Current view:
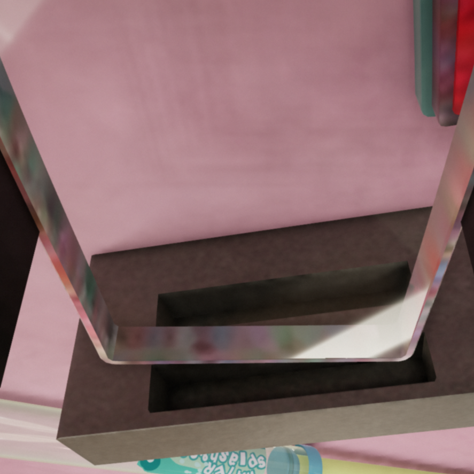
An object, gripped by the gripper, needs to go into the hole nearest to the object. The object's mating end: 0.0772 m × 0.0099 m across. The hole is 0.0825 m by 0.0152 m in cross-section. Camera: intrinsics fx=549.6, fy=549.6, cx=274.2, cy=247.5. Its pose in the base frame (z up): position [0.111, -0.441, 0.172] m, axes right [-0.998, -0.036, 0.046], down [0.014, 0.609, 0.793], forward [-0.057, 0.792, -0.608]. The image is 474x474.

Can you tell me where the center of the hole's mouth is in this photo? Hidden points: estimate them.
[286, 372]

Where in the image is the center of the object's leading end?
[257, 347]

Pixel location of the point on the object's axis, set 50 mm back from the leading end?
[260, 206]

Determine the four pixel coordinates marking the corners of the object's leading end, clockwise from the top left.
[110, 331], [401, 329], [408, 363], [103, 366]

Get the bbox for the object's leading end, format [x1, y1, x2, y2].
[103, 329, 408, 366]

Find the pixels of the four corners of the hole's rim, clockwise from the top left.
[151, 364], [425, 331], [437, 381], [146, 413]

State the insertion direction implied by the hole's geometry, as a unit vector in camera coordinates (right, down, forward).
[0.16, 0.59, 0.79]

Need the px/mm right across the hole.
3.5

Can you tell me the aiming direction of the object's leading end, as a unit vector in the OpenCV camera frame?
[-0.03, 0.66, 0.75]

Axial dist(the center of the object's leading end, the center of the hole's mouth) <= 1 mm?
no

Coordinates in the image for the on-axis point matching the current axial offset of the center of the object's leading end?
[272, 334]

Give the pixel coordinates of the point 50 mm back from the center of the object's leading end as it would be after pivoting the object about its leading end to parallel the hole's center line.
[205, 222]

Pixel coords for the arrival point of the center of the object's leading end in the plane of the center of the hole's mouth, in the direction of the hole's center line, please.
[273, 384]

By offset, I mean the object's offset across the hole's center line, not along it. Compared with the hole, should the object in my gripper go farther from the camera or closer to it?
It should go farther from the camera.

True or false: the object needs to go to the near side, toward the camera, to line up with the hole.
False

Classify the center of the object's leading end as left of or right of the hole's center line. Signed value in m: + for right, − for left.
-0.0048

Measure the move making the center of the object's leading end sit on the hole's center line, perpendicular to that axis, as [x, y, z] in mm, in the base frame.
[-4.0, -0.8, -3.1]

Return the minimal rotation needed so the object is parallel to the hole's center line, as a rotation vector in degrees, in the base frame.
[-3, -1, 12]

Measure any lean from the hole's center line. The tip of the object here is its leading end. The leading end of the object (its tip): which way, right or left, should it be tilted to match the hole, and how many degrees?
Right, 12°

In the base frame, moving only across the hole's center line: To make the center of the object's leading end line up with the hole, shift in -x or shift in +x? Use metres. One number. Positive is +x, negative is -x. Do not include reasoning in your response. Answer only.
-0.0040

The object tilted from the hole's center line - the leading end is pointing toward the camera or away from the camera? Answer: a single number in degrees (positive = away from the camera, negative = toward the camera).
0

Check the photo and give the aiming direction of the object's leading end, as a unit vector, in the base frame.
[0.00, 1.00, 0.06]

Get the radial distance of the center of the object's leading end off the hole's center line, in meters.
0.0051 m
